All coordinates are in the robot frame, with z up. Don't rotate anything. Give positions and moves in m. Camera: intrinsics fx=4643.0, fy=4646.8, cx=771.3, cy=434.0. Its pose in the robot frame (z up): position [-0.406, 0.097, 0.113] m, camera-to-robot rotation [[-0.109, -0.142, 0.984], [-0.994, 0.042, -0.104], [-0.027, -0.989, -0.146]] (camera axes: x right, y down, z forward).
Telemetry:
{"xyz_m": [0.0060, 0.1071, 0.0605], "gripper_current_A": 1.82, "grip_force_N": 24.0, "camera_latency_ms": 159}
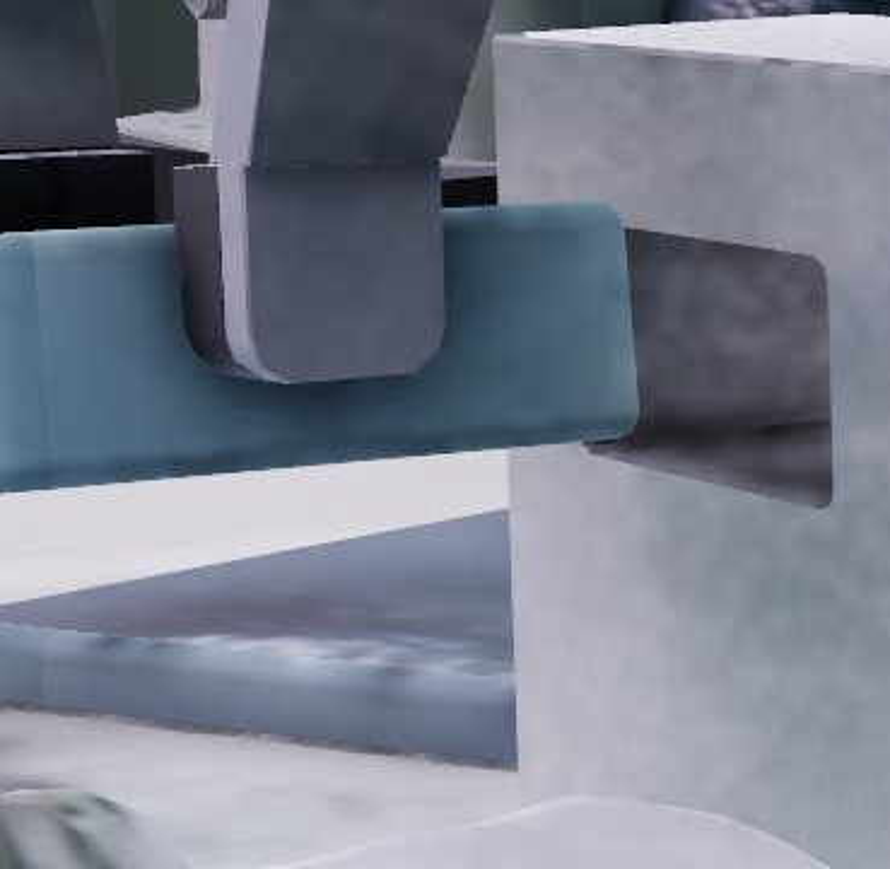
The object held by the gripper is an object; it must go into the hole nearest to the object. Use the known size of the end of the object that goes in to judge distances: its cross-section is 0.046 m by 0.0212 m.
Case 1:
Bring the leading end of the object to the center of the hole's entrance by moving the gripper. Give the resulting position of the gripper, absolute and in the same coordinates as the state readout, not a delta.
[0.0079, 0.0911, 0.0565]
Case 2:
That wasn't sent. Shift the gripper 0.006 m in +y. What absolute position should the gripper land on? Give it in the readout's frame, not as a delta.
[0.0060, 0.1131, 0.0605]
